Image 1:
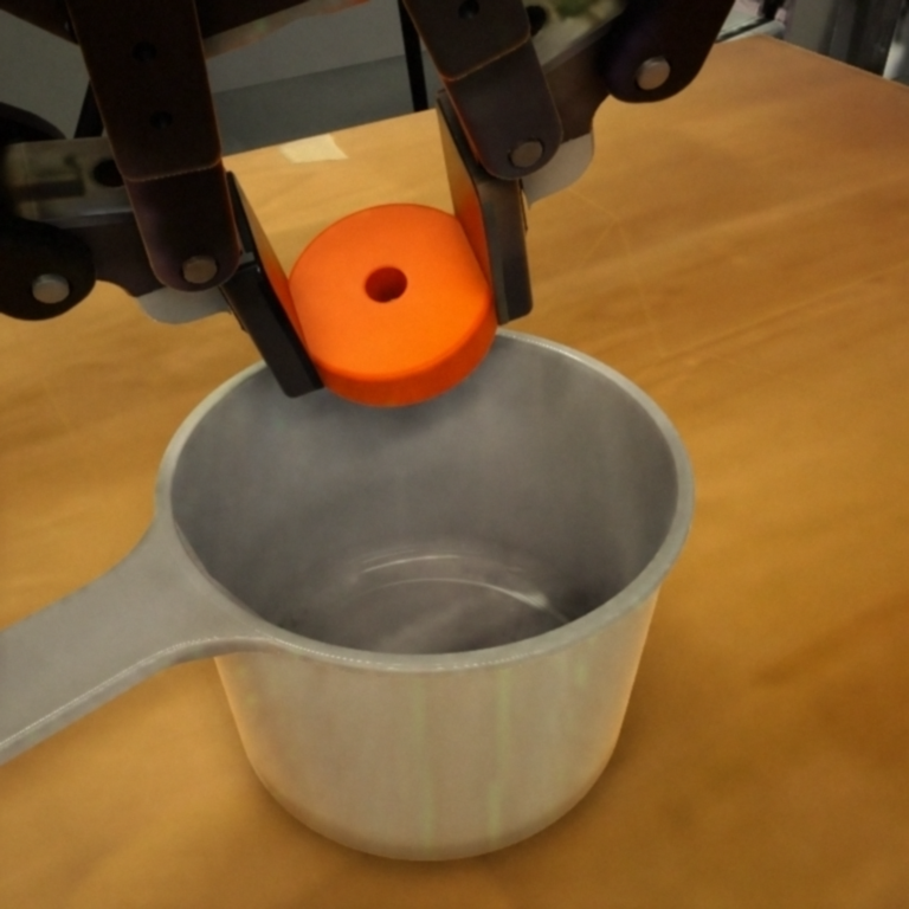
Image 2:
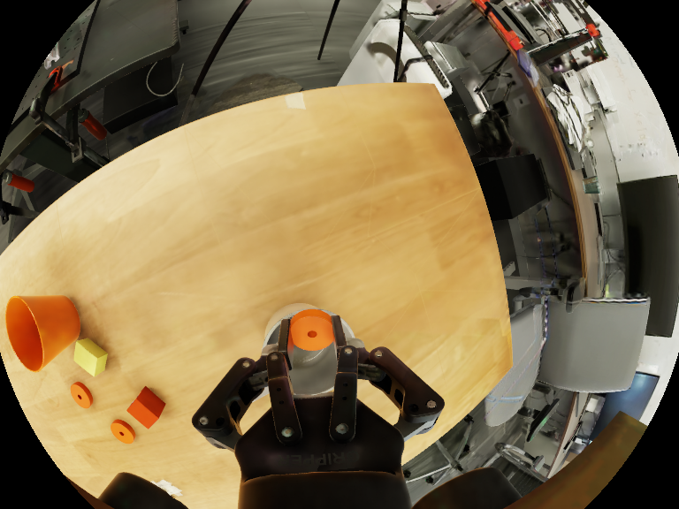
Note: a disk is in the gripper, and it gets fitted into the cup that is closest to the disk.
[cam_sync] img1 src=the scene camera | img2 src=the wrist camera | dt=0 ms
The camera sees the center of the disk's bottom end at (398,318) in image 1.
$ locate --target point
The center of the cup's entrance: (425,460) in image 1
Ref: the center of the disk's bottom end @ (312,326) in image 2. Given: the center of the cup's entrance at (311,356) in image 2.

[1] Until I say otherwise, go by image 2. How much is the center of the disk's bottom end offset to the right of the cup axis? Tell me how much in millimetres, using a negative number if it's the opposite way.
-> -0.8
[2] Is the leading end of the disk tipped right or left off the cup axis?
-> Right
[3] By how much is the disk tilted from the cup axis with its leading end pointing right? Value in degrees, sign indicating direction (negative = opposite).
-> +12
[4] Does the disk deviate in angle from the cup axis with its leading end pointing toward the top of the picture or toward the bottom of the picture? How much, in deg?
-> 23° up
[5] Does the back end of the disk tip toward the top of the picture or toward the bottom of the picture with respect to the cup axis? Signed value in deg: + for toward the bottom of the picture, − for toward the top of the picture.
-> +23
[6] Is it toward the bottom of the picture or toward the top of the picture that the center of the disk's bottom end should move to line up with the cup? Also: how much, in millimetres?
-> 30.1 mm down
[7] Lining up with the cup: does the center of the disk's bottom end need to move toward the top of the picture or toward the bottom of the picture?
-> Down
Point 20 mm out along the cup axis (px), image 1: (423,357)
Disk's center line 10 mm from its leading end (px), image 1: (387,286)
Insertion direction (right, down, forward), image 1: [0.00, 0.78, 0.63]
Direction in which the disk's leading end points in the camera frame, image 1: [0.14, 0.44, 0.89]
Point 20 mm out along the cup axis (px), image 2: (317,365)
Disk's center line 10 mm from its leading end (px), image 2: (312,334)
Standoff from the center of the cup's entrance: 8.9 mm
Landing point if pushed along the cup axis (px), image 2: (309,323)
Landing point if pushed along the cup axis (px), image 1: (399,359)
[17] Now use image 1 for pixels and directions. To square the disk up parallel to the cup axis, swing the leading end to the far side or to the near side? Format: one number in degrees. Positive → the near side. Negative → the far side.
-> +25
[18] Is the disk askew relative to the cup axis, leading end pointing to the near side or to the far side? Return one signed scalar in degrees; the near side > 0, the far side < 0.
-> -25
